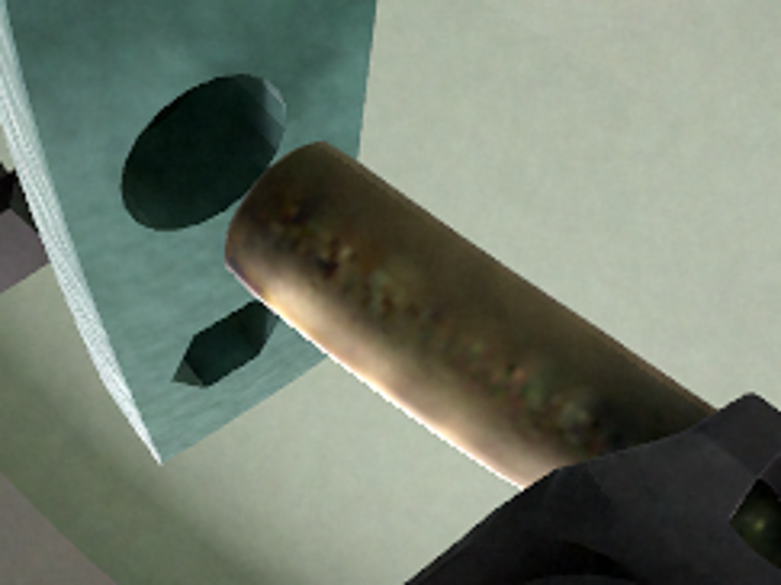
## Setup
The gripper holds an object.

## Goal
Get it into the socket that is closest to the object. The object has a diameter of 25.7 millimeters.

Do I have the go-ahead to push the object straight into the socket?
No. Tilt the object's back end 8 deg left and 13 deg toward the camera, pivoting on its leading end. Move the object 2.9 mm left. Then slide it straight in.
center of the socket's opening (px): (207, 156)
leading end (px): (269, 198)
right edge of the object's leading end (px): (318, 140)
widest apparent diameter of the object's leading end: 151 px
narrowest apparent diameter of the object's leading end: 47 px
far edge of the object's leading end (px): (282, 217)
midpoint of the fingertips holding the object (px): (725, 478)
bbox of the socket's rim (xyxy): [120, 74, 285, 230]
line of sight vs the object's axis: 72 deg
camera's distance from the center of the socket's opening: 12.0 cm
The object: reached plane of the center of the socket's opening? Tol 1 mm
no
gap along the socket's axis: 12.9 mm
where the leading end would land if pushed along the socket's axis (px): (223, 148)
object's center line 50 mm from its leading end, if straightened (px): (511, 433)
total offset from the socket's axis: 3.1 mm
